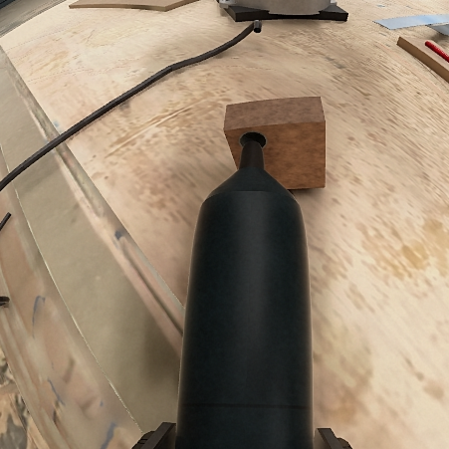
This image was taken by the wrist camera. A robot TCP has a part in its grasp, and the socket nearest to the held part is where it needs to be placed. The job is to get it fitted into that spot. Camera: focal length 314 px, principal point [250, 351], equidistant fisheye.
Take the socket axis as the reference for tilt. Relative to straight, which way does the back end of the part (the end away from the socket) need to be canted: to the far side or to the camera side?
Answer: Far side
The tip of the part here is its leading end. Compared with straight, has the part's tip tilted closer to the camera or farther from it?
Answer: Farther from the camera.
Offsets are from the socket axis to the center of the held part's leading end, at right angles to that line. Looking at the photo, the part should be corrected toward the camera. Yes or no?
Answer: Yes
